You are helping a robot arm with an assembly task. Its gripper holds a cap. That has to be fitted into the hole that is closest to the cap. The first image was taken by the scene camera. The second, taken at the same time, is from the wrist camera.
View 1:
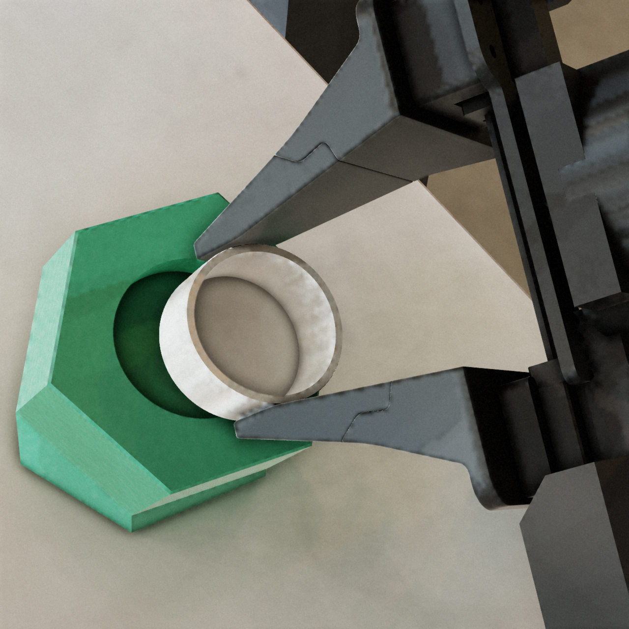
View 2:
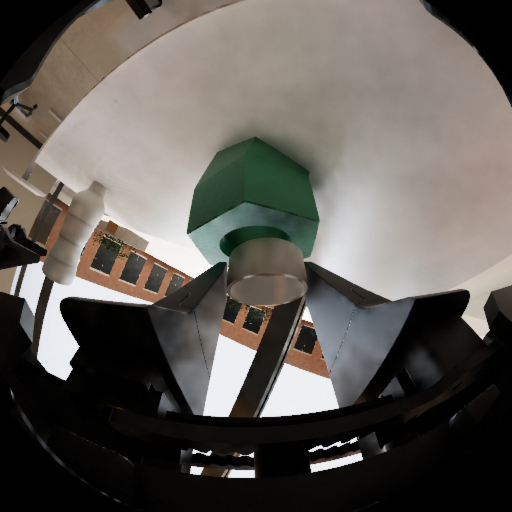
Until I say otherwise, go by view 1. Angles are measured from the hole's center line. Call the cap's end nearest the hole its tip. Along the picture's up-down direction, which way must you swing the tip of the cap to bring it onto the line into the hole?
Upward
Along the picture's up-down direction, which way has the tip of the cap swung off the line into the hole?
Downward
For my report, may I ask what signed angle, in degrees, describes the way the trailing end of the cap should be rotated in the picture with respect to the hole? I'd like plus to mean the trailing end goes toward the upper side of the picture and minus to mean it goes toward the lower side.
-3°
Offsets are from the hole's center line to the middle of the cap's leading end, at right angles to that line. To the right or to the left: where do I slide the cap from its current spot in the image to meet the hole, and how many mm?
To the left, 6 mm
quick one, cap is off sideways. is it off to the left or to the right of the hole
to the right
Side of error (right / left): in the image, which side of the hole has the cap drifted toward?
Right
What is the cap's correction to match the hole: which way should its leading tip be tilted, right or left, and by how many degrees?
Right, 6 degrees
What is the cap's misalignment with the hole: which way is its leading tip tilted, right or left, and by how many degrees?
Left, 6 degrees
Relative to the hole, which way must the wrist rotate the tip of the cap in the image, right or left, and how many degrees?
Right, 6 degrees
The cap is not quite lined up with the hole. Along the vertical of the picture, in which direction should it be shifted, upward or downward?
Upward
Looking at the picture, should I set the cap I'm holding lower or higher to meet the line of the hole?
higher
